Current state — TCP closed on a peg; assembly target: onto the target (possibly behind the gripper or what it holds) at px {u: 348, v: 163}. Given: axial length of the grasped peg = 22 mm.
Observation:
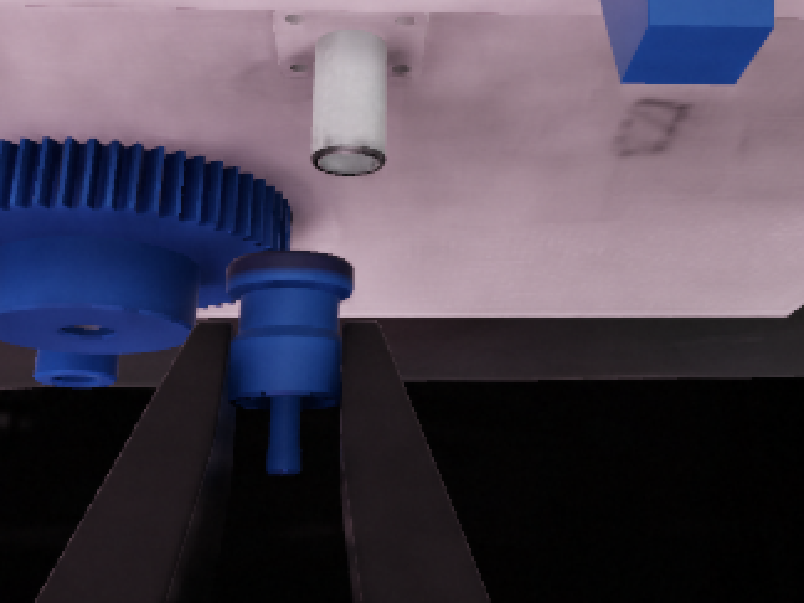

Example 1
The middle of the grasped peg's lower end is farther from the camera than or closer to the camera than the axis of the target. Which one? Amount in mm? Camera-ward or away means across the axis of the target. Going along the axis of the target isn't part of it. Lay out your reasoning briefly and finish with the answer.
Leading end at (291, 265), target at (348, 163)
Gap along the axis ≈ 9.2 mm
Pushed straight on, it lands at (294, 188)
Its miss has a component of 26.0 px farther from the camera
Scale that way ≈ 3.08 px/mm
Offset = 26.0 / 3.08 = 8.4 mm
=> farther, 8.4 mm
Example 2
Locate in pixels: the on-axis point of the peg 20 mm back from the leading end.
(284, 452)
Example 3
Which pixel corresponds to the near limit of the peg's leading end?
(290, 248)
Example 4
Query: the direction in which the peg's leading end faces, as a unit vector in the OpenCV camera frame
[-0.02, -0.90, 0.43]
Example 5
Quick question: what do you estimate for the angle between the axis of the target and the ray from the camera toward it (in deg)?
69°
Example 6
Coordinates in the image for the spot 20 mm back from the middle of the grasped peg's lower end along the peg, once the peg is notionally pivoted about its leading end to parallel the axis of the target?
(282, 451)
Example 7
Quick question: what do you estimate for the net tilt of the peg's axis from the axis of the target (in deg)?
2°
